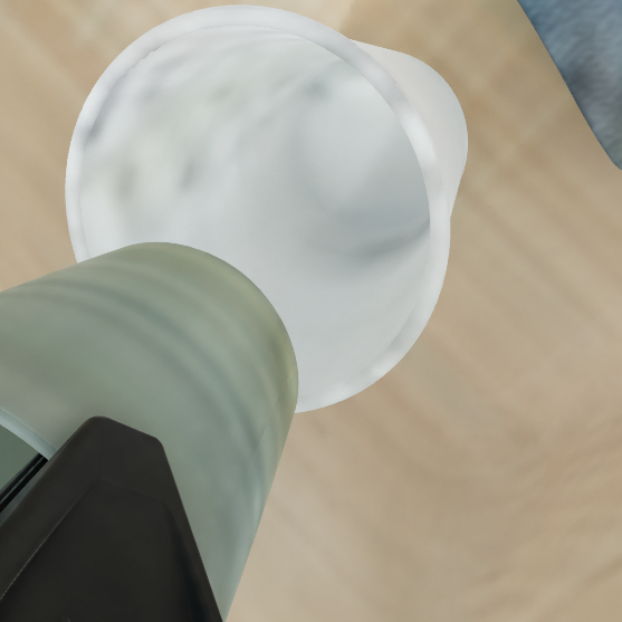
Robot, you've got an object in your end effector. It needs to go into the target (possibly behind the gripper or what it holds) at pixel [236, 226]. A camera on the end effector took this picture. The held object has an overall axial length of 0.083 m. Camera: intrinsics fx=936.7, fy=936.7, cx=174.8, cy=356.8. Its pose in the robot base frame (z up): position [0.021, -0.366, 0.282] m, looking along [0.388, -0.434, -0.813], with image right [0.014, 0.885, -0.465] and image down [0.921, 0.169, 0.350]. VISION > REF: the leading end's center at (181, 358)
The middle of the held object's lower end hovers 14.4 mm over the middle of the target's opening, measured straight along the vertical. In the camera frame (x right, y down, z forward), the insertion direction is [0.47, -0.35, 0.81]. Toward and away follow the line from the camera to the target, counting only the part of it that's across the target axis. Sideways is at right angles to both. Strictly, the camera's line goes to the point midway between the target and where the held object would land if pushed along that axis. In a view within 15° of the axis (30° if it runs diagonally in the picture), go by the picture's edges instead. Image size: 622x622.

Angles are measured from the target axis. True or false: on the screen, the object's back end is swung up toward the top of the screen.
False
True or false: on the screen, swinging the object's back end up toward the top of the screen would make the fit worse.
False
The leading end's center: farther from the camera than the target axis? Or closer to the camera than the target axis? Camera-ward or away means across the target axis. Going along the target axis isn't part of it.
Farther
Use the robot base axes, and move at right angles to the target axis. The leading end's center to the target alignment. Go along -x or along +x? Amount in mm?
-x, 26 mm
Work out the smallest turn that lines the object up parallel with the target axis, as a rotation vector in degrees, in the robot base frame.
[3, -4, 0]
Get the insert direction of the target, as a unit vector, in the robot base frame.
[0.00, 0.00, -1.00]
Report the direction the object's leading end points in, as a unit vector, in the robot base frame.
[-0.07, -0.05, -1.00]
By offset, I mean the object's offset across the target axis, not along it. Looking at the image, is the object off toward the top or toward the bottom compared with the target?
It's off toward the bottom of the image.
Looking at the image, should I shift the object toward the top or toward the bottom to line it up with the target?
Shift it toward the top of the image.
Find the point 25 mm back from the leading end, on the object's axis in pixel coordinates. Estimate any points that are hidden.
(127, 413)
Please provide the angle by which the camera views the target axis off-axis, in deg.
28°
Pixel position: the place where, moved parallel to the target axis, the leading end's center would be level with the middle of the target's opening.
(211, 335)
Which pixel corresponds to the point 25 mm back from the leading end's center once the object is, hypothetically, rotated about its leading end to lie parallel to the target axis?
(121, 403)
